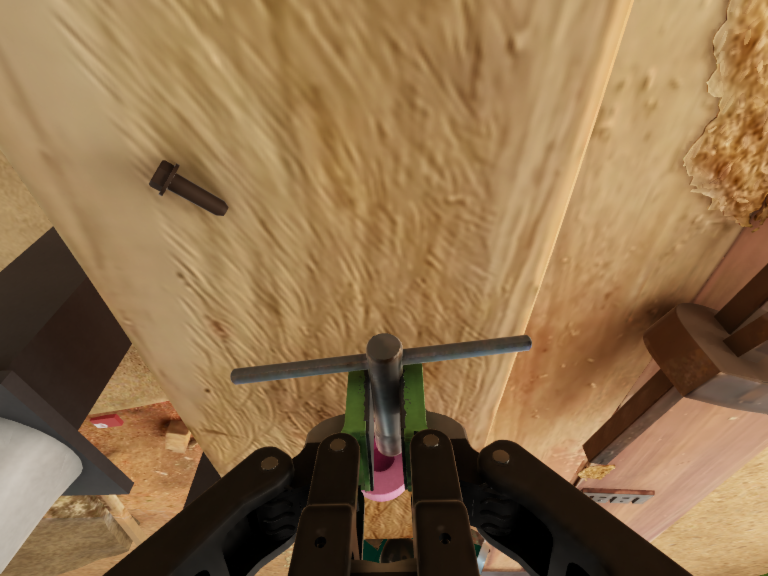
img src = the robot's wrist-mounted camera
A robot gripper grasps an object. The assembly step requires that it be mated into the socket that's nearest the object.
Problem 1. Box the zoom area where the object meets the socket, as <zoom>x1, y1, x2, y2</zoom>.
<zoom>330, 350, 470, 490</zoom>
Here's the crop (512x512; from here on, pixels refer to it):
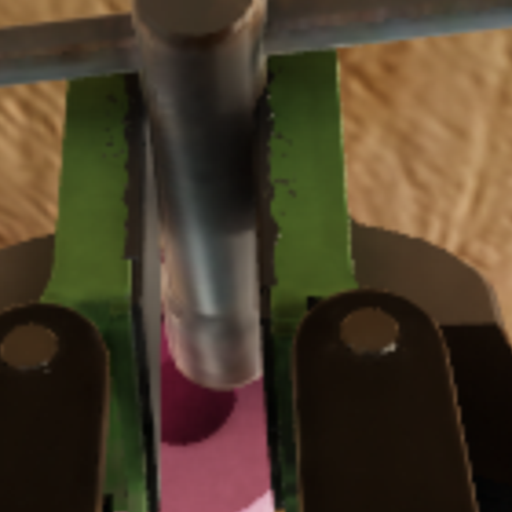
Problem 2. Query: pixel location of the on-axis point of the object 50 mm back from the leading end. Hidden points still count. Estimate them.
x=208, y=136
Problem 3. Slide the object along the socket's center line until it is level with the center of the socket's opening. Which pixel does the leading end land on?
x=223, y=342
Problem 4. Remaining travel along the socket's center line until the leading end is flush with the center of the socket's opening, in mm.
Can't tell exactly from nearly end-on: about 0 to 10 mm. A look from the side would settle it.
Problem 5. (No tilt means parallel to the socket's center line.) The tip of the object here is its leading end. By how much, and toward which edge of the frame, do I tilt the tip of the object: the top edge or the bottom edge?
11.7° toward the top edge
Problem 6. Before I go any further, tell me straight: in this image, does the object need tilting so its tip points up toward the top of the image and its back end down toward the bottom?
Yes
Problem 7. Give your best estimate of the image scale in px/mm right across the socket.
7.6
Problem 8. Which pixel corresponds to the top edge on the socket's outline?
x=180, y=320
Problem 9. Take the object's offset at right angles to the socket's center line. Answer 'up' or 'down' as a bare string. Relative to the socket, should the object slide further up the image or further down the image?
down
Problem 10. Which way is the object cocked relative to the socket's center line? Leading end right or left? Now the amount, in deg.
Right, 1.3 degrees
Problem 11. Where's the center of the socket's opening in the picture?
x=180, y=381
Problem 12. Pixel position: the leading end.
x=223, y=337
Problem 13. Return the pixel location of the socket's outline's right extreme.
x=239, y=381
